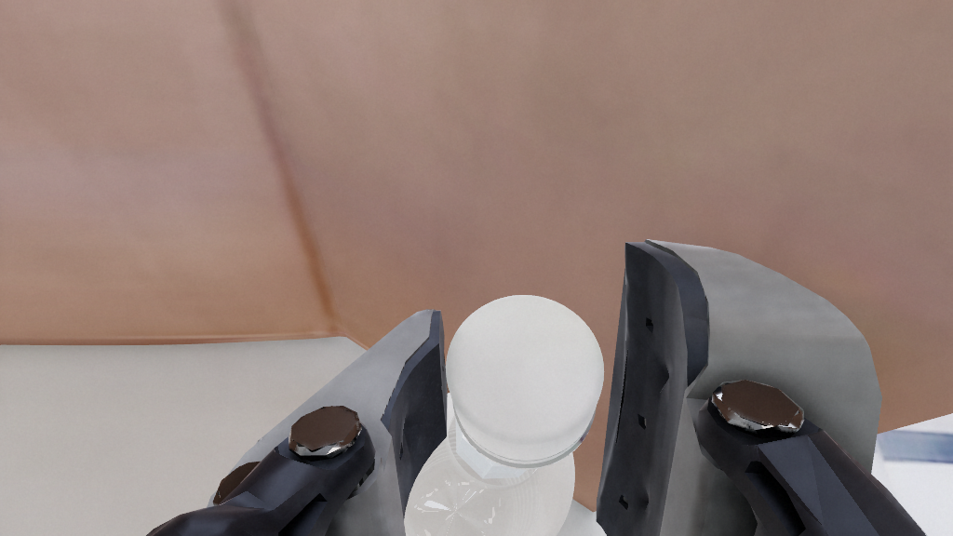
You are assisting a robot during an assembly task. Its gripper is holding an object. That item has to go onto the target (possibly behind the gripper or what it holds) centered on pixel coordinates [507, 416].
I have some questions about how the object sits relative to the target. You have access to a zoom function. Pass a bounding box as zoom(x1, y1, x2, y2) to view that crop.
zoom(400, 270, 660, 530)
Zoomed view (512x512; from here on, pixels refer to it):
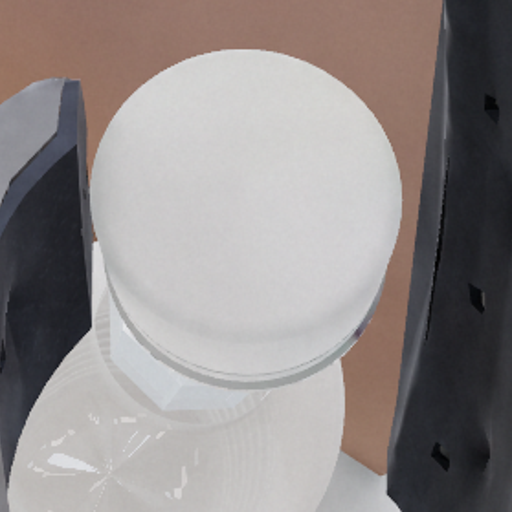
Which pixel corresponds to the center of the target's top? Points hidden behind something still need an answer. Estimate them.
[212, 288]
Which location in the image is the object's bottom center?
[242, 244]
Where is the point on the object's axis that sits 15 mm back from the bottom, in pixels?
[242, 197]
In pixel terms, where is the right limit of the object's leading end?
[384, 240]
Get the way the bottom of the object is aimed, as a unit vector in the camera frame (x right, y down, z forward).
[0.09, 0.54, 0.84]
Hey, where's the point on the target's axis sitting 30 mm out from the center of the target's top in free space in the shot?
[260, 211]
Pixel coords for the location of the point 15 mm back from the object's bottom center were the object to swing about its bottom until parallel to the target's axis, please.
[271, 198]
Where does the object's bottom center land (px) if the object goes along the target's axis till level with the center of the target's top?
[214, 289]
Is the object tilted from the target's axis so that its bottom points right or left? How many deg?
11.7° right
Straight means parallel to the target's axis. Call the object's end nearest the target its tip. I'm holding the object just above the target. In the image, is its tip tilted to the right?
Yes
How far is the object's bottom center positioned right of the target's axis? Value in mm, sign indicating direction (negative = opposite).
0
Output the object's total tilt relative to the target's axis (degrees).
11.7
